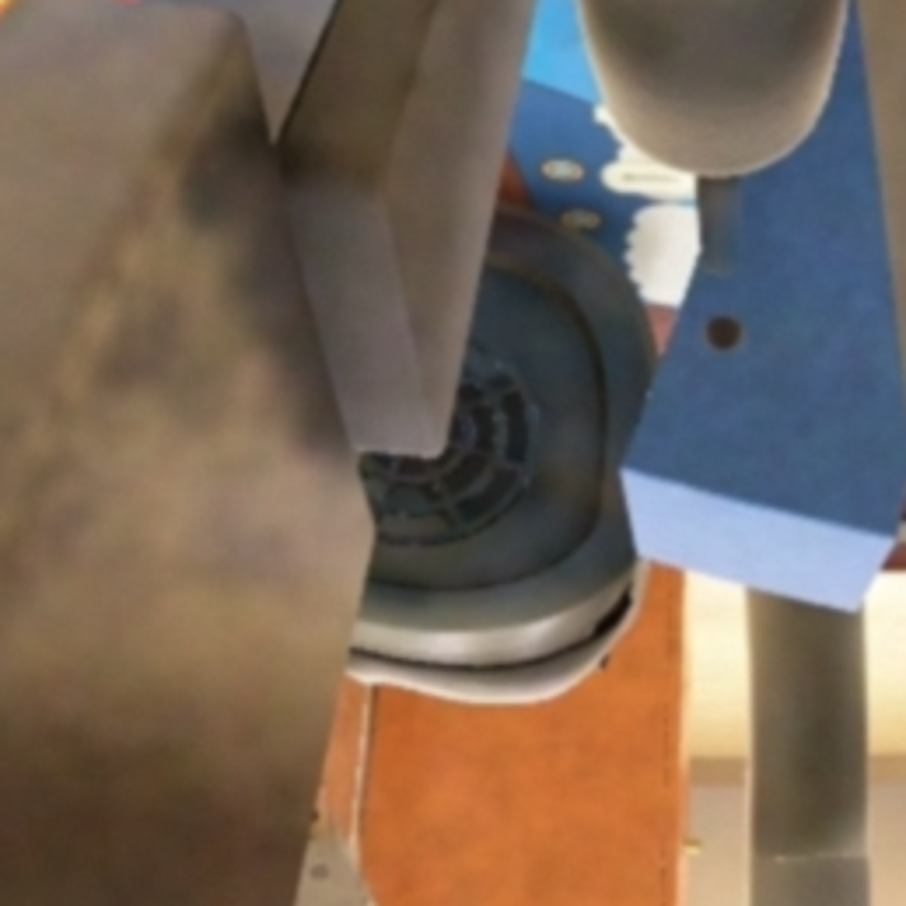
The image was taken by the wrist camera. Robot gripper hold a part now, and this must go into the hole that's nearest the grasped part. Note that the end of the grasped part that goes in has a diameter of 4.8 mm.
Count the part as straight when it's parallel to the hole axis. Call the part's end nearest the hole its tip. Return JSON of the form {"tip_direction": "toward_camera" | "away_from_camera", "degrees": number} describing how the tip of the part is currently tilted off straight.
{"tip_direction": "away_from_camera", "degrees": 12.2}

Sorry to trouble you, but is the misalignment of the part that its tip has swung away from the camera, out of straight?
Yes

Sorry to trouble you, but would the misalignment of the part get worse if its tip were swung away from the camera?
Yes

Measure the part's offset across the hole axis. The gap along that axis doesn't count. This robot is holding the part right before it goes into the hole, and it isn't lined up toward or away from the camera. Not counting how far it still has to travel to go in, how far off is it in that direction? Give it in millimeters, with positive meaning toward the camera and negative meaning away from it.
+1.6 mm

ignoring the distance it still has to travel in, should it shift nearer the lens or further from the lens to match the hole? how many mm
further from the lens, 1.6 mm
